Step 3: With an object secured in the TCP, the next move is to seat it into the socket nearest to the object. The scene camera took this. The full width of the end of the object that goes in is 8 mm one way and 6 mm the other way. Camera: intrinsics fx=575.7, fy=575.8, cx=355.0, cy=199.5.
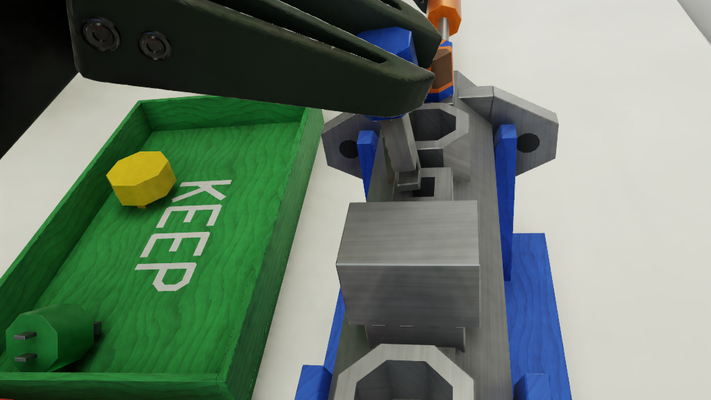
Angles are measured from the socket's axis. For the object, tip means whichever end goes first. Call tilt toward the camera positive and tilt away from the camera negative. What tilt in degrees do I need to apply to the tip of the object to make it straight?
+3°

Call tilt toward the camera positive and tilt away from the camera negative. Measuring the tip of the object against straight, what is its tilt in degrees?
-3°

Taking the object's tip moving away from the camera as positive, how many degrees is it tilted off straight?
3°

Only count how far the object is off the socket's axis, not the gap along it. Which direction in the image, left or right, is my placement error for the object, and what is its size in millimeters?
Left, 3.1 mm

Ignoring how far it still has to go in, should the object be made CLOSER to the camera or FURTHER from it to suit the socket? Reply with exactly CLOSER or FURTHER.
CLOSER

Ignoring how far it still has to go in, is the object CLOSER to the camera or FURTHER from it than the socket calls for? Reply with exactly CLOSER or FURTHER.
FURTHER

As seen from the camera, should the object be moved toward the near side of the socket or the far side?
near

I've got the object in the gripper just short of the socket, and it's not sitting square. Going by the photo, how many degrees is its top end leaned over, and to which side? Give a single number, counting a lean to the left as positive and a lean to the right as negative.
6°

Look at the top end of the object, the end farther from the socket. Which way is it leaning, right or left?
Left

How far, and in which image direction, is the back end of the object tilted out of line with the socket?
6° to the left
